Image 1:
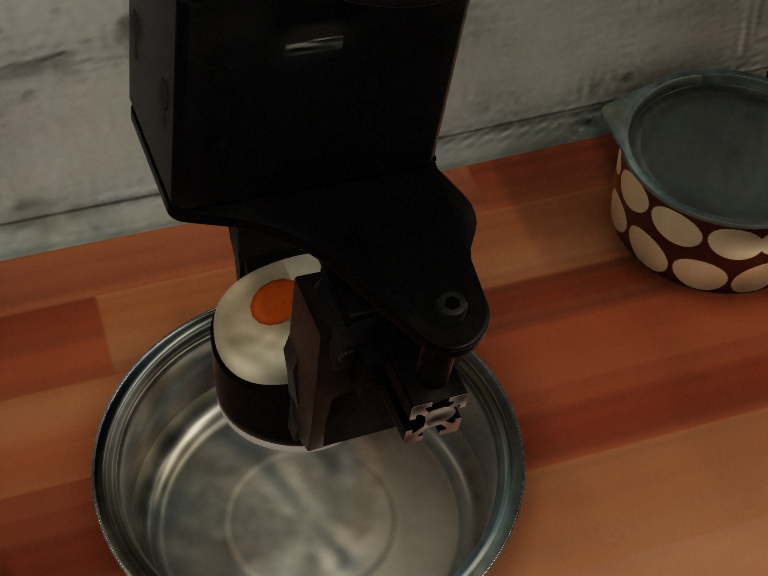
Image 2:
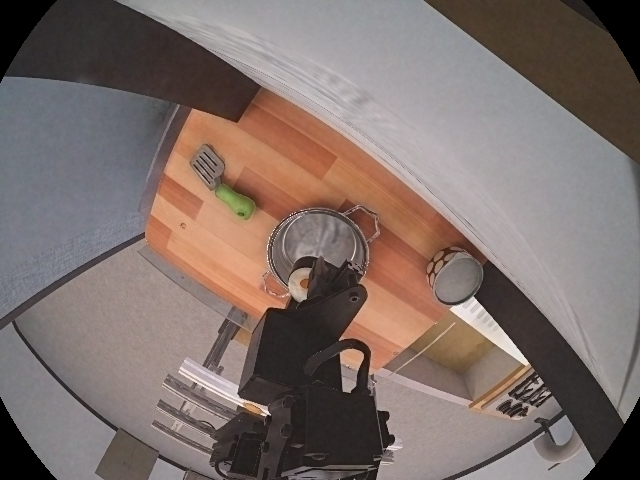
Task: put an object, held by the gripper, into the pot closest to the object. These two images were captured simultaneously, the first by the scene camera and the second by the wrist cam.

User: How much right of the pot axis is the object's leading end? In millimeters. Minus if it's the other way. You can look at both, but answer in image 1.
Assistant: -0.4
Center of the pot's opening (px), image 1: (309, 452)
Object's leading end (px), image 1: (306, 386)
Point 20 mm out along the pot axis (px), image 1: (308, 401)
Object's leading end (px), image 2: (314, 272)
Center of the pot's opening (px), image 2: (317, 258)
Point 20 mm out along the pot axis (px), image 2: (315, 268)
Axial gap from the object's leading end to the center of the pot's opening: 26.4 mm
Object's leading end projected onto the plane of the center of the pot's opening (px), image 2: (316, 258)
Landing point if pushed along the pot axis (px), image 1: (308, 454)
